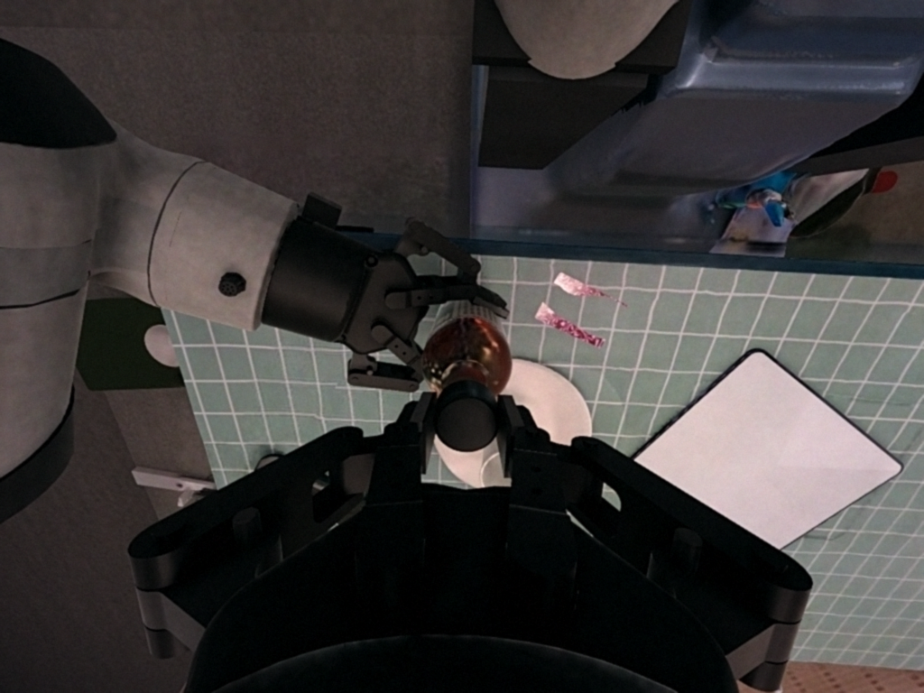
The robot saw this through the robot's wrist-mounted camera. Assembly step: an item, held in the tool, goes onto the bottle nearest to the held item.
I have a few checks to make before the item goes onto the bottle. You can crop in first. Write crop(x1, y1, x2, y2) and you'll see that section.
crop(390, 340, 530, 480)
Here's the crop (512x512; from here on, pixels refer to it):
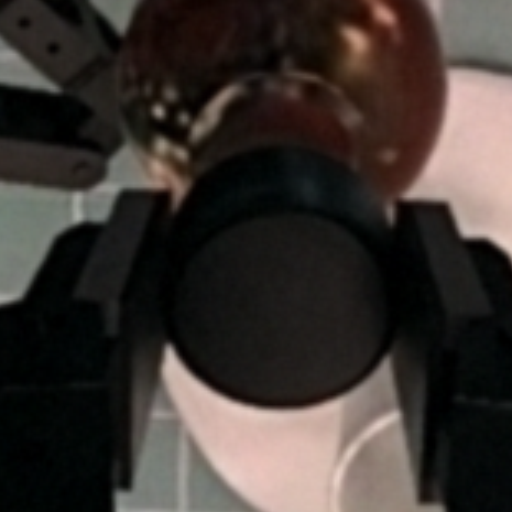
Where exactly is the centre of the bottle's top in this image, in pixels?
(278, 204)
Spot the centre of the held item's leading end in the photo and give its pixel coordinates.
(281, 248)
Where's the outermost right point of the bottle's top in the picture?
(360, 206)
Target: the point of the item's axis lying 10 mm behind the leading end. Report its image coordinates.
(280, 285)
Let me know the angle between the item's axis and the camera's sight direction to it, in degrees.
28.3
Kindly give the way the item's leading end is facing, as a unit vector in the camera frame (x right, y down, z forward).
[0.02, -0.30, 0.95]
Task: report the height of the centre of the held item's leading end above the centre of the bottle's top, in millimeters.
20.6
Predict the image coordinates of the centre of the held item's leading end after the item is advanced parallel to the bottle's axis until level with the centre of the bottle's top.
(282, 175)
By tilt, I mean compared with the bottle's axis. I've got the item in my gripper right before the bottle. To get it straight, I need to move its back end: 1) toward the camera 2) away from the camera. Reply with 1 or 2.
2
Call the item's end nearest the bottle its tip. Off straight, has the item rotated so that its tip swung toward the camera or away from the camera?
Away from the camera
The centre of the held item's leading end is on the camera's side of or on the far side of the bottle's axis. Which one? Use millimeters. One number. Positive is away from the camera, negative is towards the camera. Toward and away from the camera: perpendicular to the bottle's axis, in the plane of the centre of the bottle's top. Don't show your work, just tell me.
-4.9
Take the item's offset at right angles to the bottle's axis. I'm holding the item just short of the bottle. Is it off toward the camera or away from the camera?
It's off toward the camera.
